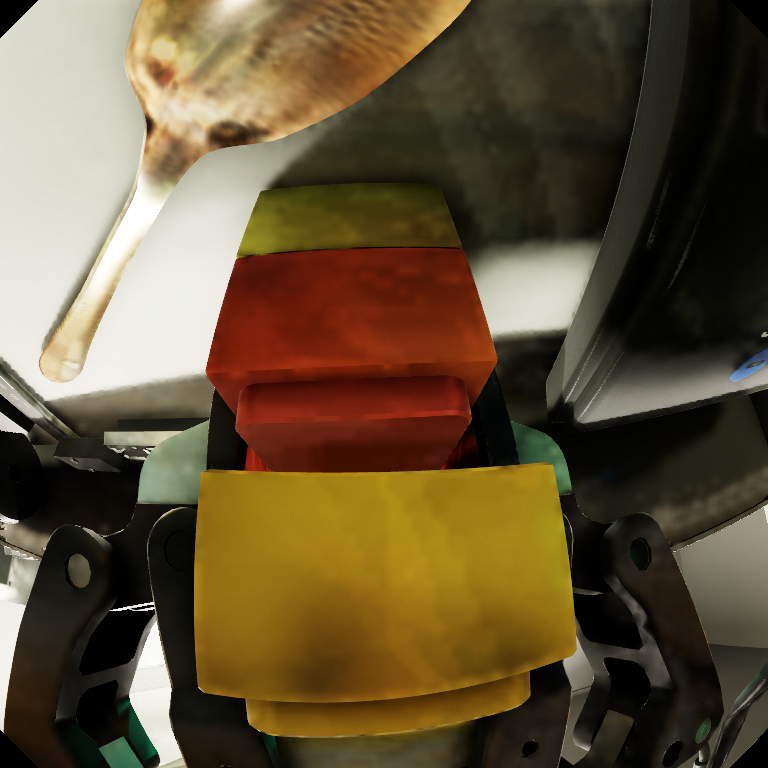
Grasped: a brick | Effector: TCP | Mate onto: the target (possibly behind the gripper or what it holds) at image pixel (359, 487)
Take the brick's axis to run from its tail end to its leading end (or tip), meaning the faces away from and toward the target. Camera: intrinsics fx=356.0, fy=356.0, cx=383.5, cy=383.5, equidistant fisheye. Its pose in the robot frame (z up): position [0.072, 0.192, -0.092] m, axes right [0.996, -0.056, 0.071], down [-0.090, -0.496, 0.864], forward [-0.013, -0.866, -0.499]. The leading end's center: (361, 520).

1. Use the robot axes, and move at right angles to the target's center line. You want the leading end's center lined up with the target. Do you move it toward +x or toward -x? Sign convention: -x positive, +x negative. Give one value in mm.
0.3
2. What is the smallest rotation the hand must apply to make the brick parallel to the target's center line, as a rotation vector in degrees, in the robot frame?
[-1, 1, 0]
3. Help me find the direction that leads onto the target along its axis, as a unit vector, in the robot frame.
[0.00, 0.00, -1.00]
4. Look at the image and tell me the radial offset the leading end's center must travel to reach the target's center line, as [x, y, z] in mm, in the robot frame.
[-0.3, -2.0, 0.0]
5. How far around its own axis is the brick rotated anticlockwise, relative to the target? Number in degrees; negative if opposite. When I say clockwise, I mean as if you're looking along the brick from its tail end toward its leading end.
-5
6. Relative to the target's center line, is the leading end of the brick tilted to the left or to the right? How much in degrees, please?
right, 1°
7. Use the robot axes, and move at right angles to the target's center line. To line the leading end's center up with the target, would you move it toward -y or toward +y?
-y
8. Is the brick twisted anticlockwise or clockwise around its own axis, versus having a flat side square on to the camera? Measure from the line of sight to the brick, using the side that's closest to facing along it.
clockwise
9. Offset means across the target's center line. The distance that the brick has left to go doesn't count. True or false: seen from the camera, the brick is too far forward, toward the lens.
True
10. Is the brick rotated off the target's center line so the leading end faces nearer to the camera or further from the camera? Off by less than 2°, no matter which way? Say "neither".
neither
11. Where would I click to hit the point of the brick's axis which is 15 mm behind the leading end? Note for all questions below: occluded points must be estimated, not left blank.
(366, 609)
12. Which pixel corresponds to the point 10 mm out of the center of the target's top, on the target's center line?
(362, 543)
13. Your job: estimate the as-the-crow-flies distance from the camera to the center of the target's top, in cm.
6.4 cm
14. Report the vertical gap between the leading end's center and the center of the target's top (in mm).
6.3 mm
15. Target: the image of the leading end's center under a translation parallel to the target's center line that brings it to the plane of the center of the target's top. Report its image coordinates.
(359, 484)
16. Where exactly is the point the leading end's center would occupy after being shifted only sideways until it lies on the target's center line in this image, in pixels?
(361, 522)
